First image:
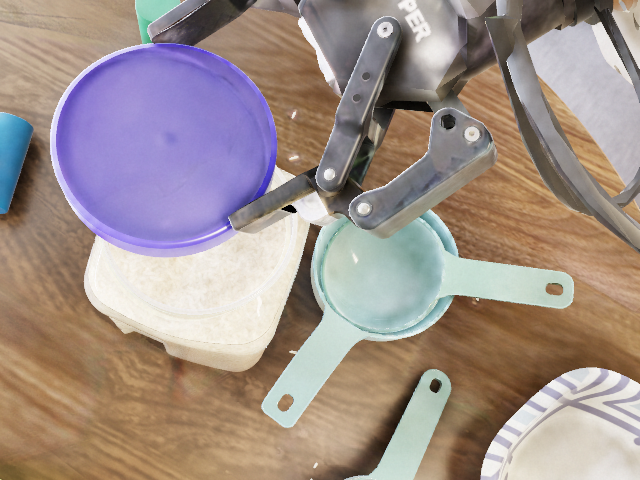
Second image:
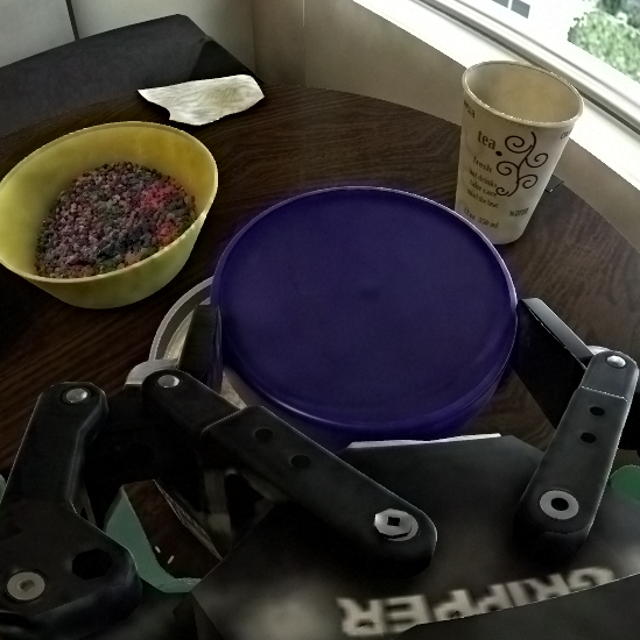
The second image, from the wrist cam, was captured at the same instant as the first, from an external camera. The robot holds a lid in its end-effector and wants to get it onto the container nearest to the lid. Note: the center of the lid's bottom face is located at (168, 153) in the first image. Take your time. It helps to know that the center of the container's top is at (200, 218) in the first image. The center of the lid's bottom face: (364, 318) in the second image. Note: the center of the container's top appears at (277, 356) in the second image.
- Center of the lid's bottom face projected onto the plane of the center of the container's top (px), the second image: (360, 344)
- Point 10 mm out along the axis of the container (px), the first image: (199, 211)
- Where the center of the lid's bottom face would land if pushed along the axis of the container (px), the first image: (170, 166)
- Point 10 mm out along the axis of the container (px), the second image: (275, 338)

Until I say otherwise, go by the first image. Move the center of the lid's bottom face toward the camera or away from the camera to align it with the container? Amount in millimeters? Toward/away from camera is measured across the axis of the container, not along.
Toward, 26.9 mm

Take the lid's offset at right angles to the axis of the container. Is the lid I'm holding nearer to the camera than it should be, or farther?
It's farther than it should be.

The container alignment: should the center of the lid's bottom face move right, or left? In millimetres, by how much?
Right, 9.2 mm
